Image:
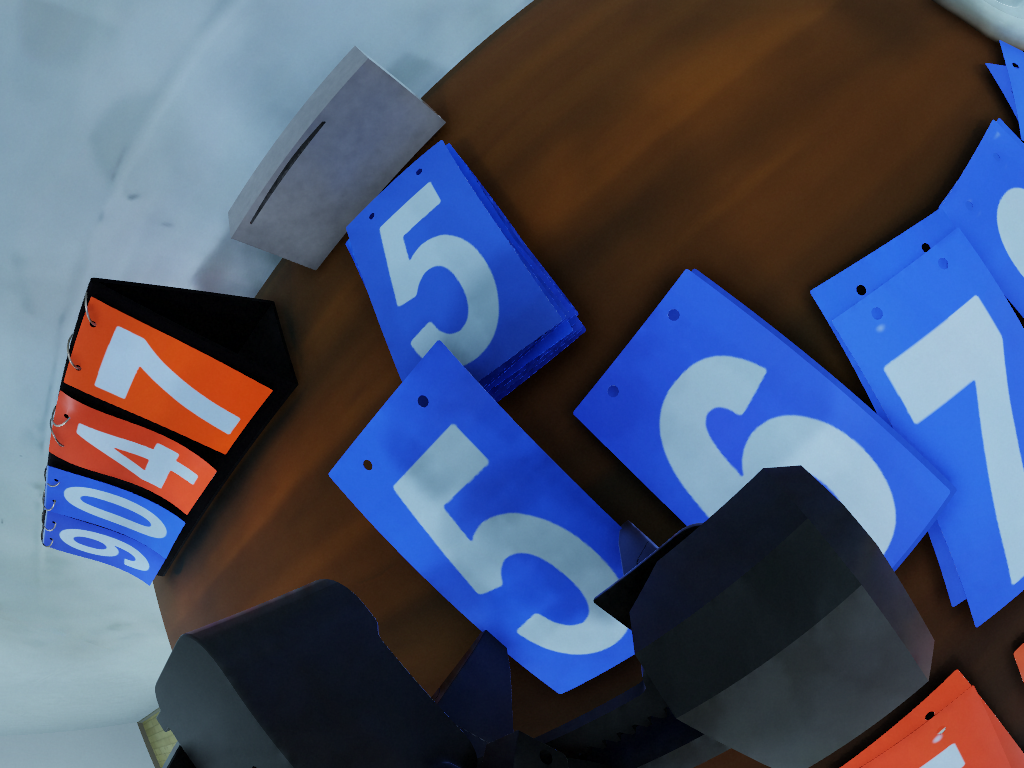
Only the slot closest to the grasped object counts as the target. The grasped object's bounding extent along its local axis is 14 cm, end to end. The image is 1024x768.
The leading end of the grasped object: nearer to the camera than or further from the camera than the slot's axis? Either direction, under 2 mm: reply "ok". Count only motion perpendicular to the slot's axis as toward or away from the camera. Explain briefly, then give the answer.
Leading end at [374, 413], slot at [283, 173]
Gap along the axis ≈ 174.7 mm
Pushed straight in, it lands at [290, 183]
Its miss has a component of 12.2 px further from the camera
Scale that way ≈ 1.34 px/mm
Offset = 12.2 / 1.34 = 9.1 mm
Answer: further

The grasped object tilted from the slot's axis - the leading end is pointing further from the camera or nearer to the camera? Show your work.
If it were straight, the grasped object would be seen about 61° from end-on
It's seen about 75° from end-on
Its rear end leans 75 - 61 = 14° further from the camera, so its leading end points nearer to the camera
Answer: nearer

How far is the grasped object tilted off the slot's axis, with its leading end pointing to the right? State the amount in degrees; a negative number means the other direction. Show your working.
Leading end at [374, 413]
50 mm back along its center line: [465, 508]
If it were straight, that would be at [428, 530]
The difference has a component of 45.2 px to the right
At about 2.79 px/mm, that's 45.2 / 2.79 = 16.2 mm
Its rear end leans asin(16.2 / 50) = 19° that way, so its leading end points to the left
Answer: -19
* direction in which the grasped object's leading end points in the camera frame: [-0.71, -0.70, 0.09]
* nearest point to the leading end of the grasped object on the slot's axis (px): [363, 404]
